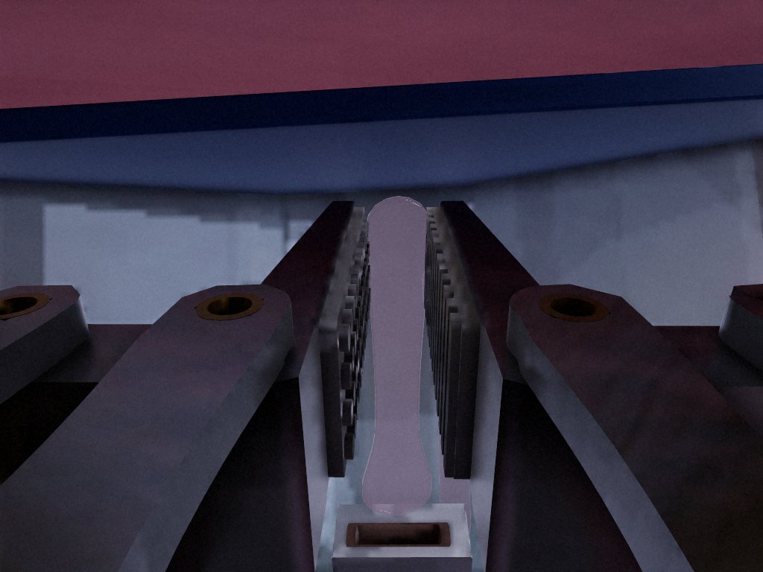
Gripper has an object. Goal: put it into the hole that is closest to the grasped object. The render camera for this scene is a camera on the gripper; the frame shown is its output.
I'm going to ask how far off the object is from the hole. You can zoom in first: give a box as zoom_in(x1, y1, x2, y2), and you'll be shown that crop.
zoom_in(260, 252, 580, 572)
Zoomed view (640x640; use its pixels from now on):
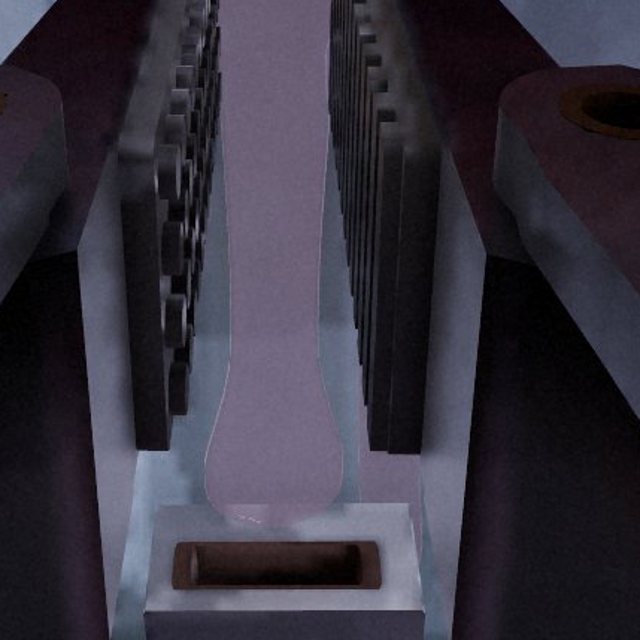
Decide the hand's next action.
Swing the object's tail end 12 degrees away from the viewer, pivoting on its leading end. Twist it 4 degrees clockwise, as seen from its tail end. Shift the object 7.5 mm toward the viewer. Then slide it straight in.
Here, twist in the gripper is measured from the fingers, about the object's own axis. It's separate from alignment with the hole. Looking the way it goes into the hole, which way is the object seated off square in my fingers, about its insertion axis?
Counterclockwise
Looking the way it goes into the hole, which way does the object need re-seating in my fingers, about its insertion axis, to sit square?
Clockwise
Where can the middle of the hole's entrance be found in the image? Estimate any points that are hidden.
(276, 564)
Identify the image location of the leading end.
(273, 523)
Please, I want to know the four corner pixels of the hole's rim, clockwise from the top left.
(192, 546), (360, 545), (363, 584), (189, 585)
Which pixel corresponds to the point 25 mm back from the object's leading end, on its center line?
(273, 443)
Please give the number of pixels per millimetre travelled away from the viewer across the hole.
5.4
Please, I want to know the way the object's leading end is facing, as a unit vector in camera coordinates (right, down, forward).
[0.02, 0.77, 0.63]
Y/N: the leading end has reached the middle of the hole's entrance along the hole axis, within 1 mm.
yes
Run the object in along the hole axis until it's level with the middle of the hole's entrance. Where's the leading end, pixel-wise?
(273, 526)
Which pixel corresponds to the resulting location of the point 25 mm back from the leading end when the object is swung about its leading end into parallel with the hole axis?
(269, 416)
